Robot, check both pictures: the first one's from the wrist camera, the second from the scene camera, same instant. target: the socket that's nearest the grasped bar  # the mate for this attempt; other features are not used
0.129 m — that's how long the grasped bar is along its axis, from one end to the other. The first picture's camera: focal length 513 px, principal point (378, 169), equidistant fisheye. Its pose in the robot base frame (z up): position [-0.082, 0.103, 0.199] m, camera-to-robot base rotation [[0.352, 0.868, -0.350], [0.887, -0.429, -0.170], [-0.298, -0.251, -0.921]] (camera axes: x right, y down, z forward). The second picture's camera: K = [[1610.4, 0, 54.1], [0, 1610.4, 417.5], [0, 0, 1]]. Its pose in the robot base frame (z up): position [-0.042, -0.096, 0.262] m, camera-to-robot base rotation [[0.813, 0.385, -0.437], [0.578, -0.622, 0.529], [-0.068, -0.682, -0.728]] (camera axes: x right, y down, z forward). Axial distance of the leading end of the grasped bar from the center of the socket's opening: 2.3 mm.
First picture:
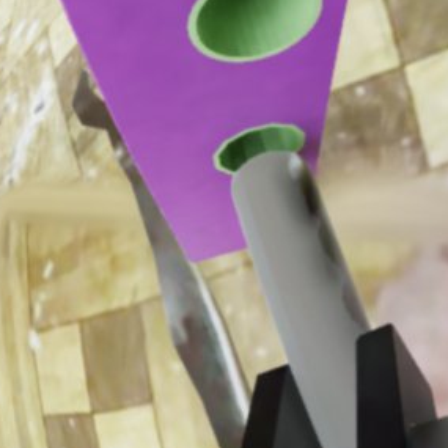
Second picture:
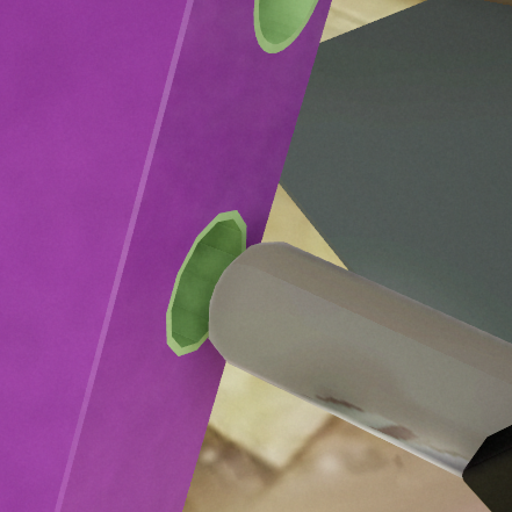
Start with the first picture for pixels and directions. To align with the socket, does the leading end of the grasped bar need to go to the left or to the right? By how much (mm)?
left, 0.3 mm
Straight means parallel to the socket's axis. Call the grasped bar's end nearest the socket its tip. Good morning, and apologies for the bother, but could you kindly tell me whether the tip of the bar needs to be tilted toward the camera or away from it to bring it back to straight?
Away
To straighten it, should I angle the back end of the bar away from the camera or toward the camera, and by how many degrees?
Toward the camera, 4 degrees
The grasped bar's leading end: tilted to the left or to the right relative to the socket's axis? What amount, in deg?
left, 1 degree
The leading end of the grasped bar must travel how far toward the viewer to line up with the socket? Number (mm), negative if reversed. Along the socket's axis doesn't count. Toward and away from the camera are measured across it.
-0.4
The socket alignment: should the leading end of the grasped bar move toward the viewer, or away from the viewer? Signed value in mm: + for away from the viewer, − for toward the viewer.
0.4
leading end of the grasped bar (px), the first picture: (263, 158)
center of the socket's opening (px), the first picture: (259, 150)
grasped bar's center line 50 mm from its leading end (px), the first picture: (335, 362)
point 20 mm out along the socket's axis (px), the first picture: (283, 226)
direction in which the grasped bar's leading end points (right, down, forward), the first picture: [-0.36, -0.89, 0.28]
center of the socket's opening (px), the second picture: (207, 283)
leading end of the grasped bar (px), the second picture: (222, 286)
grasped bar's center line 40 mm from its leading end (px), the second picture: (462, 402)
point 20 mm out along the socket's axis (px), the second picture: (324, 331)
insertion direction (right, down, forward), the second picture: [-0.81, -0.38, 0.44]
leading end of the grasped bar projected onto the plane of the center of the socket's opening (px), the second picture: (209, 280)
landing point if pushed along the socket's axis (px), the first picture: (260, 149)
